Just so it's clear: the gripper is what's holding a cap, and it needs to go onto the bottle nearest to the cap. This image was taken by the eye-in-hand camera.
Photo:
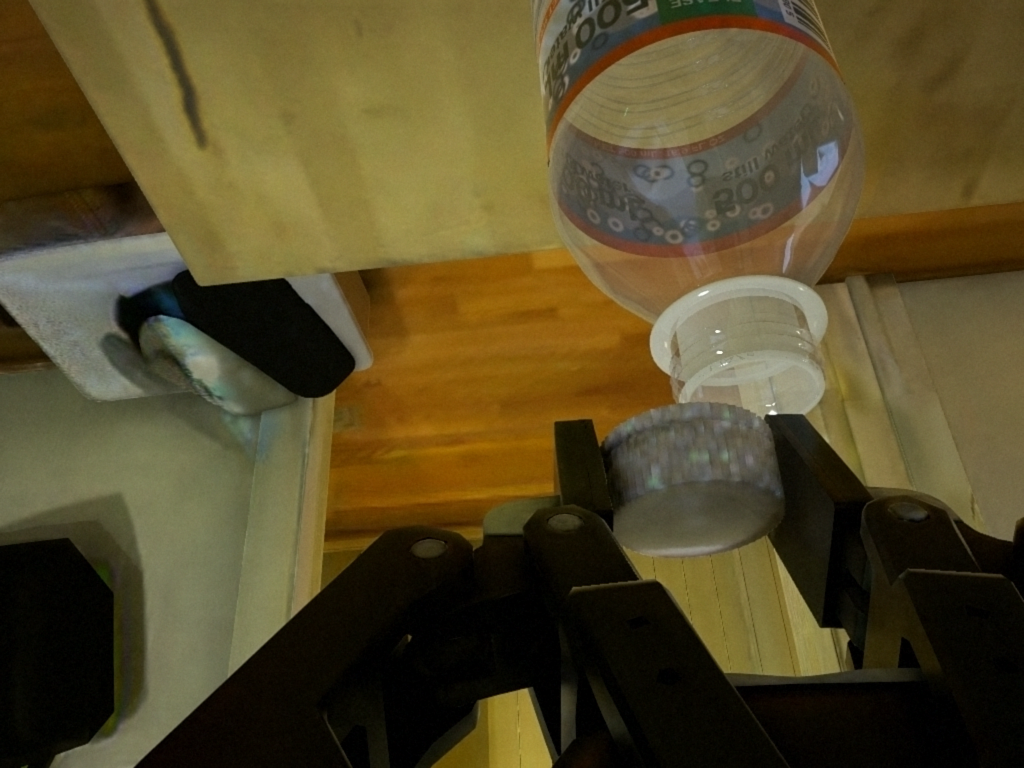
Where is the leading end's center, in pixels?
(683, 447)
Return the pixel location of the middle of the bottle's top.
(752, 398)
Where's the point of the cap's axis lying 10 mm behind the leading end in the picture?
(692, 498)
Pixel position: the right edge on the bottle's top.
(826, 385)
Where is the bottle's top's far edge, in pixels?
(756, 434)
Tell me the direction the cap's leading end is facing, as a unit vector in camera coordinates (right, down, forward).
[-0.04, -0.82, 0.57]
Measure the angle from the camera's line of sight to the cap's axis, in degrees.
60°
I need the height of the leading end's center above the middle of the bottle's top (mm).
6 mm
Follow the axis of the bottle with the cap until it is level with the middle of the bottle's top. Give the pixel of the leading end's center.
(678, 418)
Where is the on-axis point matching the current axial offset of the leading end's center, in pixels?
(758, 429)
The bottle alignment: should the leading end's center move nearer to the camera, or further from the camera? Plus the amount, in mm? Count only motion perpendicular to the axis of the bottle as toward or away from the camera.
nearer, 2 mm
